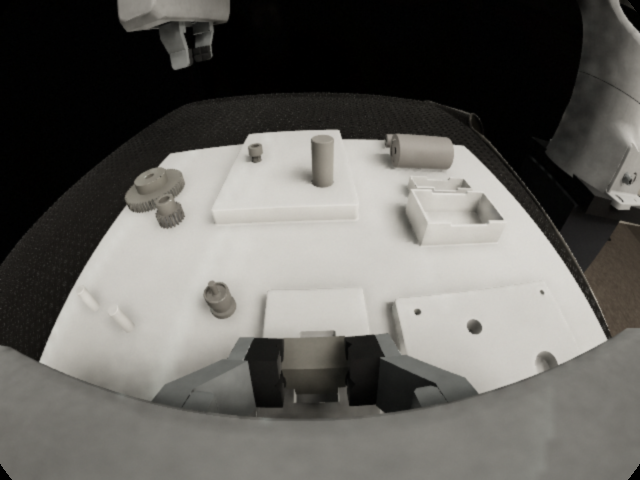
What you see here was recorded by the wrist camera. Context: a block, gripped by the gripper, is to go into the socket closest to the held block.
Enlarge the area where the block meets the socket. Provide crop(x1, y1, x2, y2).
crop(250, 330, 350, 430)
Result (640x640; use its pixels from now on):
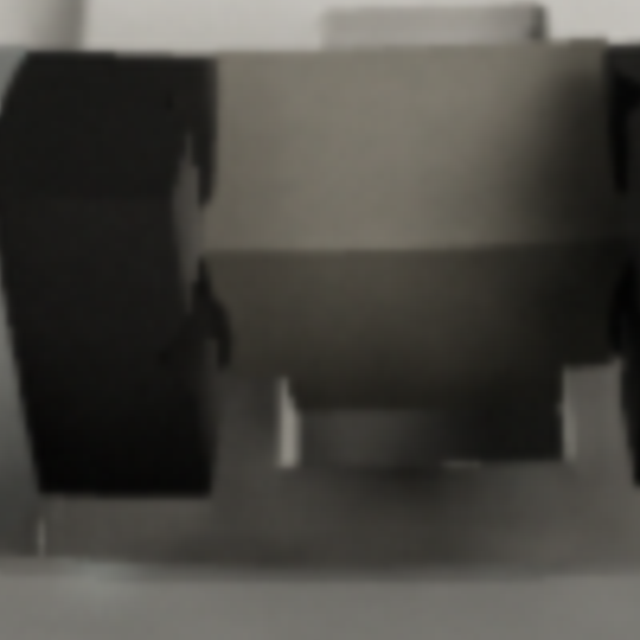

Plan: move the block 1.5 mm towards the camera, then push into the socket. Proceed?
Not yet. Swing the block's top 9° towards the camera, pivoting on its lower end. Then make that move, and slide it straight in.

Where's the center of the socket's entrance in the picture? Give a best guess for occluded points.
[425, 391]

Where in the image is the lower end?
[425, 352]

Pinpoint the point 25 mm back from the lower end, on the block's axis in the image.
[412, 151]

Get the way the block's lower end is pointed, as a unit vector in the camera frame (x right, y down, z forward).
[0.02, 0.82, 0.57]

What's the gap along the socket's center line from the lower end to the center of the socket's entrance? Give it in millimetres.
Unclear from nearly end-on: probably 2 to 15 mm. A side view would help.

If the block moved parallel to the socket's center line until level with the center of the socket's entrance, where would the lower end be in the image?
[427, 369]

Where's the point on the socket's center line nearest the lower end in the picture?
[423, 374]
